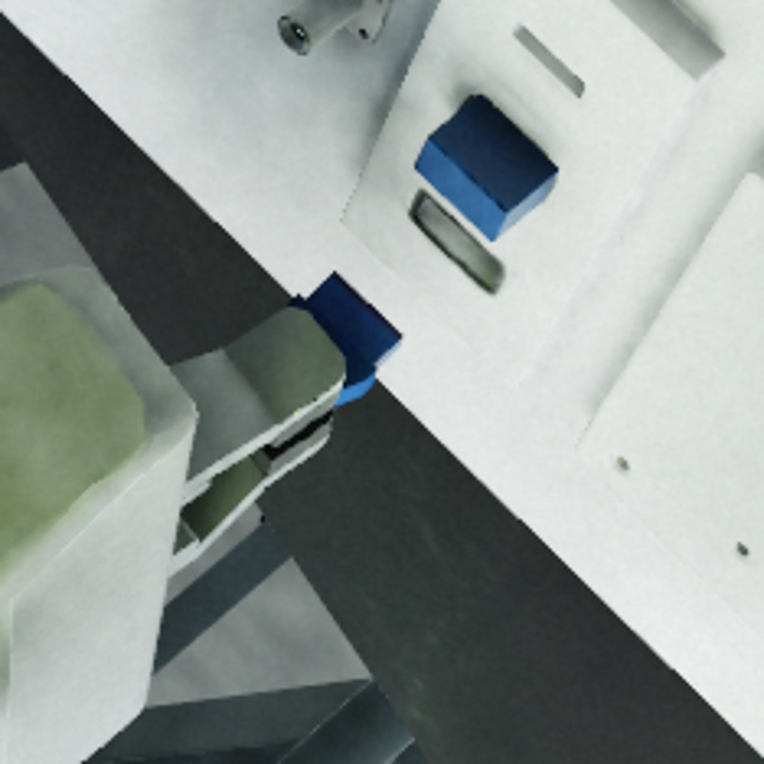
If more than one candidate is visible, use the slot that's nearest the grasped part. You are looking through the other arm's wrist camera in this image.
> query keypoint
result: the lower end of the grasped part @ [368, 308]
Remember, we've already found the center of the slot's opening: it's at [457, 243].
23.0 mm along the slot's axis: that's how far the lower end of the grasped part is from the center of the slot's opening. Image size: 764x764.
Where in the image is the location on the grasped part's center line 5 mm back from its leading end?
[349, 326]
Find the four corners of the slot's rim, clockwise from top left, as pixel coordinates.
[424, 194], [501, 268], [489, 291], [413, 217]
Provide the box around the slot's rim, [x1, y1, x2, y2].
[413, 194, 501, 291]
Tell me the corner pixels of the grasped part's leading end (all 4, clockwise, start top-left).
[335, 270], [404, 335], [400, 347], [332, 282]
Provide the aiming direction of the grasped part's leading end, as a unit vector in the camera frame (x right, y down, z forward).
[0.70, -0.68, 0.21]
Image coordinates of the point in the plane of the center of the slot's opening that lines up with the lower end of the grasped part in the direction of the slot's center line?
[448, 241]
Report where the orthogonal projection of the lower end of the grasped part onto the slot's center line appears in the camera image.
[376, 310]
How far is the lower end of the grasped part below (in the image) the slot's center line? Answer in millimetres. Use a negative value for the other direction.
-1
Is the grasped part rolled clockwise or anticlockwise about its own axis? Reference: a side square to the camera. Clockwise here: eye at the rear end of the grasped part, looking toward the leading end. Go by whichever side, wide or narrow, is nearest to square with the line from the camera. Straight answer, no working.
Anticlockwise
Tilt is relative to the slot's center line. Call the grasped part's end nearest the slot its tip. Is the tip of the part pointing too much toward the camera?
Yes
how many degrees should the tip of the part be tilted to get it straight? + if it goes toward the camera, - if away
-11°
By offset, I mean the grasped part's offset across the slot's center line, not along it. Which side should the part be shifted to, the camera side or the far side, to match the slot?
The camera side, 2 mm.
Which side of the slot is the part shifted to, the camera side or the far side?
The far side, 2 mm.
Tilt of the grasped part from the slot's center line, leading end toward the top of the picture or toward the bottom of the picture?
Up
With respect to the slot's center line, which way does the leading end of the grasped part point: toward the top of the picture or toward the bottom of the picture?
Up
